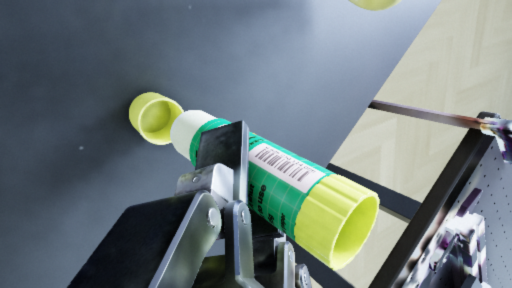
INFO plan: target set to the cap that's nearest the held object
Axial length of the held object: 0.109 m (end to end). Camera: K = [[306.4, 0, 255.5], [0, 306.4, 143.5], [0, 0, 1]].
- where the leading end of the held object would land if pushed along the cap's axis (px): (173, 120)
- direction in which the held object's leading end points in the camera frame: [-0.67, -0.35, 0.65]
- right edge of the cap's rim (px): (183, 119)
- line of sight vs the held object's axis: 37°
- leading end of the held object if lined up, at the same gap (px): (177, 132)
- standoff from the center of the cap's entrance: 28 mm
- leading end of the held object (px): (189, 130)
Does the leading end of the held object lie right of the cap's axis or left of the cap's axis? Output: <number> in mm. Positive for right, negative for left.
7
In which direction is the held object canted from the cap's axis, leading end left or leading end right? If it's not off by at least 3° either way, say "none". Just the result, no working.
left
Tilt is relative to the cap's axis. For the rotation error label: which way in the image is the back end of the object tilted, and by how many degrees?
Right, 10°
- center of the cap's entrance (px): (162, 121)
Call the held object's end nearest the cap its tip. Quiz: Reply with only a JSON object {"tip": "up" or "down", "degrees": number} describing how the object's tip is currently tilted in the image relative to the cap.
{"tip": "up", "degrees": 7}
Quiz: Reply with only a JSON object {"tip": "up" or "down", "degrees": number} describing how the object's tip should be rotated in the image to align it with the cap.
{"tip": "down", "degrees": 7}
